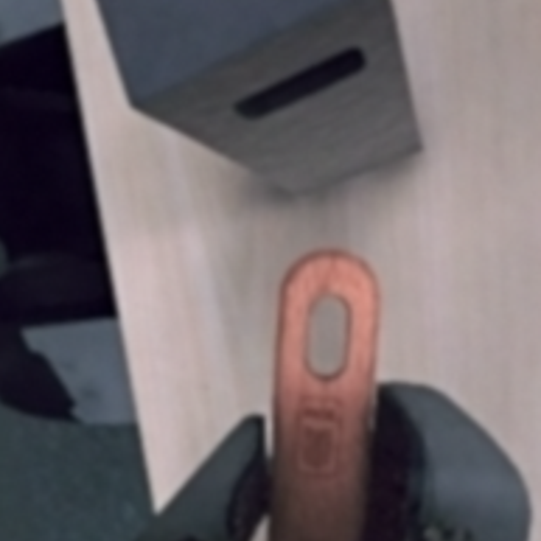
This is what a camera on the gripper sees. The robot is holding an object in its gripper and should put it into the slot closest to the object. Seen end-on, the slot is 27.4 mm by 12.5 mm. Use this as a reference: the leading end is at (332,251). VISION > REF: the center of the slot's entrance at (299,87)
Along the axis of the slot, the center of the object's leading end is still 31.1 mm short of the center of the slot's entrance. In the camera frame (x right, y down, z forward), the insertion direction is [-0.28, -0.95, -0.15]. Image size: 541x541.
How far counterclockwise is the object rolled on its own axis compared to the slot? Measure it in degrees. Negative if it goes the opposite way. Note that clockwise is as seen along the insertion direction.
-14
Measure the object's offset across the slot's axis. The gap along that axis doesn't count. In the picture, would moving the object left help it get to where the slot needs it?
No
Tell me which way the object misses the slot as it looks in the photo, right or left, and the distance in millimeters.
Left, 2 millimeters
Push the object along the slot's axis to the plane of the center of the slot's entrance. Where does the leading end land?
(296,117)
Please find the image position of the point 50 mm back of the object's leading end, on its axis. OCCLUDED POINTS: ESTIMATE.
(319,451)
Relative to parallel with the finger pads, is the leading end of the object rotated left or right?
Right
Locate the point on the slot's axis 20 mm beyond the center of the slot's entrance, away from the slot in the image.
(326,187)
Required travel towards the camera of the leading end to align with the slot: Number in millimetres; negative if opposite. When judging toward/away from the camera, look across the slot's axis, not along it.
15
